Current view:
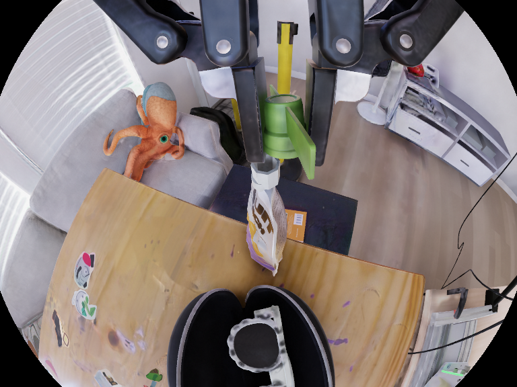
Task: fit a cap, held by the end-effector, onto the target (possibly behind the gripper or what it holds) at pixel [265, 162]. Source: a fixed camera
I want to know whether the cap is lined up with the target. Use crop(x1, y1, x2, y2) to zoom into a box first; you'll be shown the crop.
crop(230, 70, 350, 190)
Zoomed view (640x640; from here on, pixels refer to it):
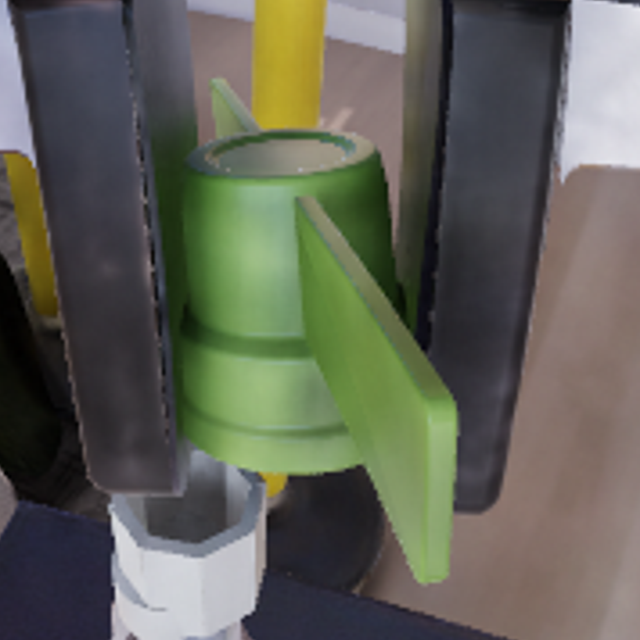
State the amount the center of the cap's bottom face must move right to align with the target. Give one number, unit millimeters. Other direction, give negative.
-8.6
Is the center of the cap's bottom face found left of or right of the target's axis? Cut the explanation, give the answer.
right
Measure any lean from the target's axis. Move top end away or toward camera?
toward
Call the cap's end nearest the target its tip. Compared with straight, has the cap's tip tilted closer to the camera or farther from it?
Closer to the camera.
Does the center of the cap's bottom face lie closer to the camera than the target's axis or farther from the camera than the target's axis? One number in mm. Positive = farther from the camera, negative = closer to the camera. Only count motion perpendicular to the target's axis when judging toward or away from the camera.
2.0
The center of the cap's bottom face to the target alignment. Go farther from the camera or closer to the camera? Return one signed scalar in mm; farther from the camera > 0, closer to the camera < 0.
-2.0
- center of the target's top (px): (188, 493)
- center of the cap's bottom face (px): (302, 410)
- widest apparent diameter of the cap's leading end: 245 px
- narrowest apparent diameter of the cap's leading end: 122 px
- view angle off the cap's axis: 60°
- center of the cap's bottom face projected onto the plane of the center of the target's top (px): (297, 475)
